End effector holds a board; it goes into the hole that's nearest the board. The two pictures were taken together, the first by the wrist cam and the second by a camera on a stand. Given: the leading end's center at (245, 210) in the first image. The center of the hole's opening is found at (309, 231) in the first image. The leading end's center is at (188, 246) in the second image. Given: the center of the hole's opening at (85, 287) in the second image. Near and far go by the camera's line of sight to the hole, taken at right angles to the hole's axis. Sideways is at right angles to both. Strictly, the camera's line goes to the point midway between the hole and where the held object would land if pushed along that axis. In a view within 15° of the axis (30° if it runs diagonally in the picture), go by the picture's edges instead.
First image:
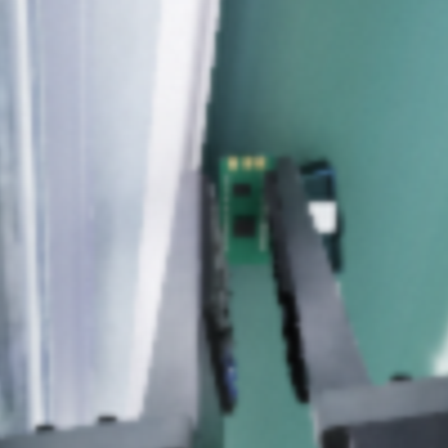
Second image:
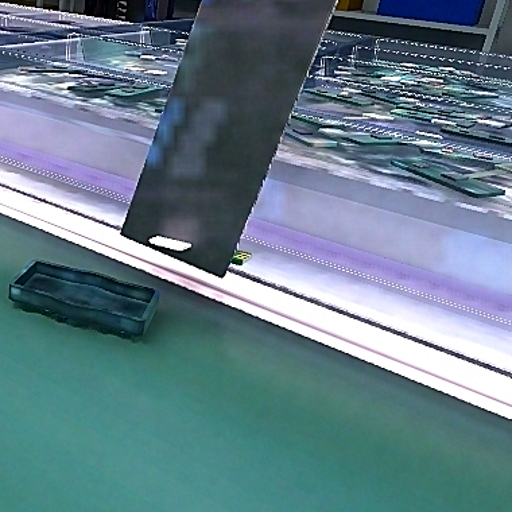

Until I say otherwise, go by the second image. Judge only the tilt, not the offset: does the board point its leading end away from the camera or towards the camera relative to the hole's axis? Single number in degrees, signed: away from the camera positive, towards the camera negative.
-13
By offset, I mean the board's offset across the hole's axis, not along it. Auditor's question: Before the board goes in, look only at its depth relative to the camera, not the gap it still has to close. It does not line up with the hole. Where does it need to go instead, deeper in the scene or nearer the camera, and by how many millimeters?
Nearer the camera, 11.0 mm
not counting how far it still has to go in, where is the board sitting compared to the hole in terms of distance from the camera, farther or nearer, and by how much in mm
farther, 11.0 mm
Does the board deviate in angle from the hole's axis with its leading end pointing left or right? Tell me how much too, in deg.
left, 3 degrees
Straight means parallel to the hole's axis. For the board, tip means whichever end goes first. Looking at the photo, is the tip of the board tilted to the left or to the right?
To the left.
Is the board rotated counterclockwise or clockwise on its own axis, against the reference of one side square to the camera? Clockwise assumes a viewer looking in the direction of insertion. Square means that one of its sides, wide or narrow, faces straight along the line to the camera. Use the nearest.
clockwise
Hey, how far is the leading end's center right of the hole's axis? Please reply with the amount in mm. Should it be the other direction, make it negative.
22.9
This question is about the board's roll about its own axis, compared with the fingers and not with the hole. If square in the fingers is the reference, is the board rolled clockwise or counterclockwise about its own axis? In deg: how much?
clockwise, 9 degrees
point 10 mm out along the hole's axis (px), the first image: (325, 259)
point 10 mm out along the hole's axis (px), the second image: (88, 249)
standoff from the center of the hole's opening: 9.1 mm
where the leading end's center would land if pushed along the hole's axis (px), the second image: (182, 279)
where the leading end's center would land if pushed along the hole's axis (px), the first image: (232, 184)
